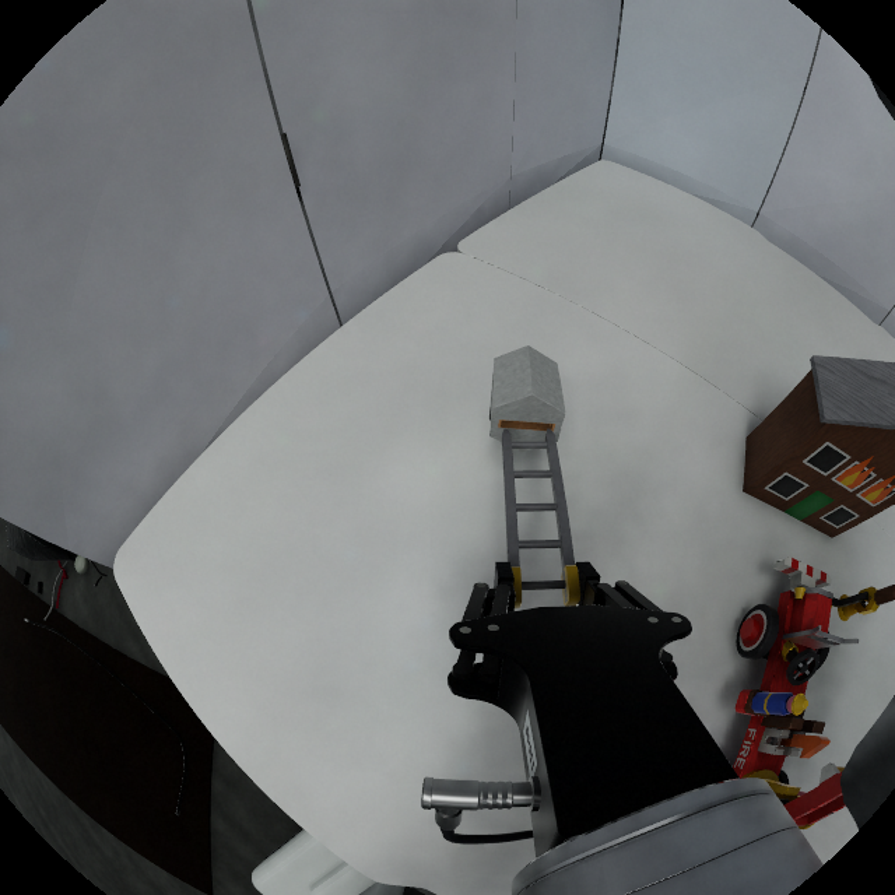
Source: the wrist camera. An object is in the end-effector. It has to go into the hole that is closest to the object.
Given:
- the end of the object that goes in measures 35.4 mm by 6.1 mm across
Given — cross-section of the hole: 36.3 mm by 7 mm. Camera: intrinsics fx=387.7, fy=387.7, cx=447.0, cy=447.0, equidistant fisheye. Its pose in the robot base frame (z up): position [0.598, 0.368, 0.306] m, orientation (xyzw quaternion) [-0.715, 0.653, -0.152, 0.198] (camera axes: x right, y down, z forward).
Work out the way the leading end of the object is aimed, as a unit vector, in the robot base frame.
[0.97, 0.06, -0.22]
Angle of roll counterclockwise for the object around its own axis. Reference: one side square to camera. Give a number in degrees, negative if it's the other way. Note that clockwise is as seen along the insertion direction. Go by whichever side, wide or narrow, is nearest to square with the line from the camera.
-10.3
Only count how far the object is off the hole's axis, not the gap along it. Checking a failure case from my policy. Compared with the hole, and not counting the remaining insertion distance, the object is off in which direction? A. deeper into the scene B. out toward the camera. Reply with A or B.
B
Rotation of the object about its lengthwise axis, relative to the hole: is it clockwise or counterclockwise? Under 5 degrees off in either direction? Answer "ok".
ok
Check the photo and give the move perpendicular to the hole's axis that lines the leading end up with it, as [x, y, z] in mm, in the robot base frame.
[-0.8, -0.4, -3.5]
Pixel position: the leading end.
[527, 429]
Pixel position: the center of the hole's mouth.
[526, 425]
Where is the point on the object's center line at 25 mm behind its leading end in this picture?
[530, 457]
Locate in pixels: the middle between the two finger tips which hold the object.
[542, 578]
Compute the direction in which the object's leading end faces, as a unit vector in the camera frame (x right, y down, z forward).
[0.05, -0.75, 0.66]
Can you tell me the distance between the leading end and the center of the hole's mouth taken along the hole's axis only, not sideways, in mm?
7.3
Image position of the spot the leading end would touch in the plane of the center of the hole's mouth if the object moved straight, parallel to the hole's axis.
[526, 422]
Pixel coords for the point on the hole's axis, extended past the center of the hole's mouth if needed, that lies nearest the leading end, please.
[527, 433]
